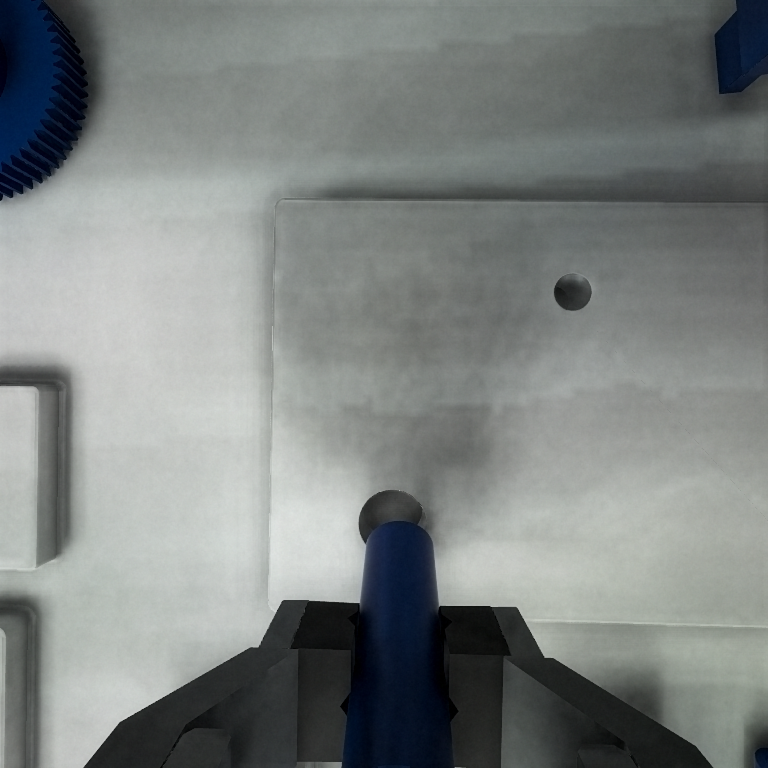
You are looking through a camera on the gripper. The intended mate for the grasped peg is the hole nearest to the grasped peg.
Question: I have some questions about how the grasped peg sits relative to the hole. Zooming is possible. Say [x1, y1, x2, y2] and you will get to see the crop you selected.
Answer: [190, 338, 620, 768]
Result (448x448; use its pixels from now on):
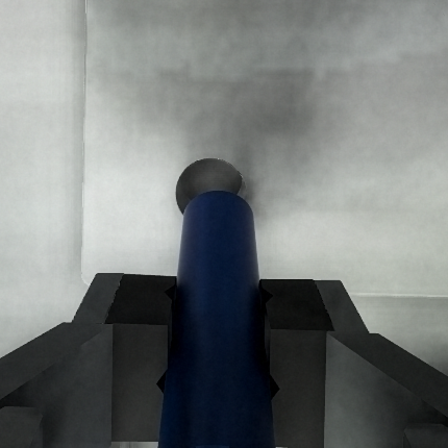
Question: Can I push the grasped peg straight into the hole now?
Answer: Not yet. Tilt the grasped peg's rear end 20.6° towards the camera, pivoting on its leading end. Shift the grasped peg 1.7 mm left and 4.1 mm towards the camera. Then push it straight in.
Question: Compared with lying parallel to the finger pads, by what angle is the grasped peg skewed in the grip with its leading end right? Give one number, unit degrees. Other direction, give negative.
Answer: 0.5
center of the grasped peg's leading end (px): (218, 217)
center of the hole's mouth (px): (210, 193)
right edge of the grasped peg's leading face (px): (253, 218)
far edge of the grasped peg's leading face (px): (218, 245)
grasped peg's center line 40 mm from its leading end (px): (217, 410)
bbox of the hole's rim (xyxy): [176, 159, 245, 228]
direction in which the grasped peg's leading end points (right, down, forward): [0.04, -0.35, 0.93]
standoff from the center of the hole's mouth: 4.8 mm
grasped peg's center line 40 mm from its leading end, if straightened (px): (221, 325)
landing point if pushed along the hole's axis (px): (218, 210)
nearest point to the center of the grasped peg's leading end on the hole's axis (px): (210, 200)
